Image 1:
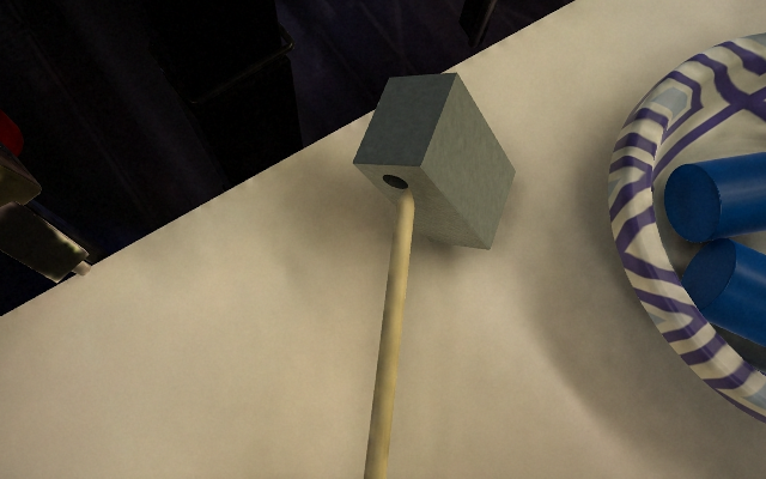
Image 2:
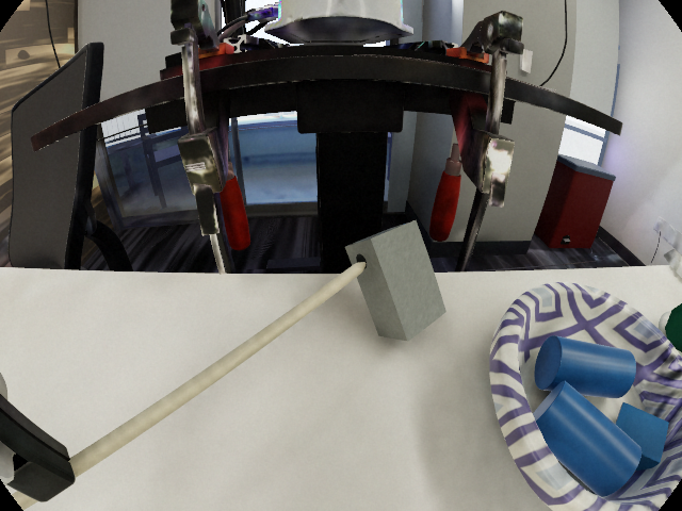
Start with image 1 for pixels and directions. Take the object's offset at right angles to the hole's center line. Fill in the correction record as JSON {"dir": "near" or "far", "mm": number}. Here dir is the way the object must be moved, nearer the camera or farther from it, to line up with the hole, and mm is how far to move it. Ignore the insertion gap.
{"dir": "far", "mm": 2.2}
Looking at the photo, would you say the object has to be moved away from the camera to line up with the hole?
Yes
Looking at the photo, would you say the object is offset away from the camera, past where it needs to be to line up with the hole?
No
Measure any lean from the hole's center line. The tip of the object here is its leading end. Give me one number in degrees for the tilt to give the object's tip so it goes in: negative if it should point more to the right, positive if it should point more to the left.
-14°
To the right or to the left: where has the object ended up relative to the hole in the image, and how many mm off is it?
To the right, 4.3 mm
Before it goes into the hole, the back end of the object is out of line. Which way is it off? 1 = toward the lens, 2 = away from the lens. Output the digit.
1
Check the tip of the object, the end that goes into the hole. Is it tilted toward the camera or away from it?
Away from it
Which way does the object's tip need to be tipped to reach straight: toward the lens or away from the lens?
Toward the lens, by 2°.
